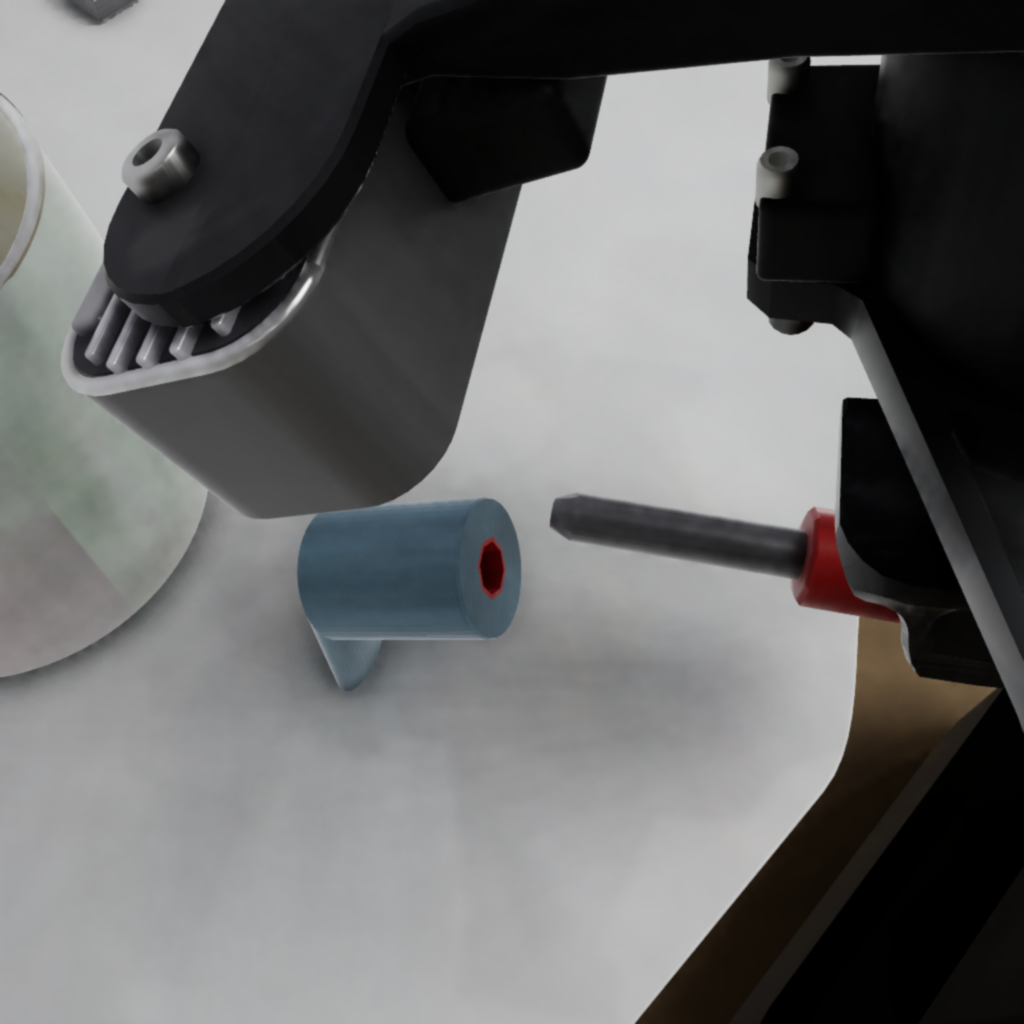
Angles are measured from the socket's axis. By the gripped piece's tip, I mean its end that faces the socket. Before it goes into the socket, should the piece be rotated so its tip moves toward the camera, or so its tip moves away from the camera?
It should be rotated so its tip moves away from the camera.
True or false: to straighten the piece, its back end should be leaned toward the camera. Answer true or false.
true
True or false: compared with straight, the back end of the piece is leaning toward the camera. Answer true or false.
false
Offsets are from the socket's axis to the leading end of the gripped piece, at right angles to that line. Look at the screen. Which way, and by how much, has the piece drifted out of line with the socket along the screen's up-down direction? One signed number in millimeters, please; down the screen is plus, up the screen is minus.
-9.3 mm
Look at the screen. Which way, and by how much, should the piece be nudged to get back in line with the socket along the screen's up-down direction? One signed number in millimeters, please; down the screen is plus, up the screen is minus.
+9.3 mm
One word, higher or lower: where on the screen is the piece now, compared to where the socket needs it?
higher
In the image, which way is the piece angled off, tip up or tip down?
Tip up
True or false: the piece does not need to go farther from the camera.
True
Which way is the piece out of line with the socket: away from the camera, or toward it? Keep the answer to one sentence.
It is out of line away from the camera.
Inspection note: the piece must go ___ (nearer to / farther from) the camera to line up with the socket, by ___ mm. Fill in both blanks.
Nearer to, 1.3 mm
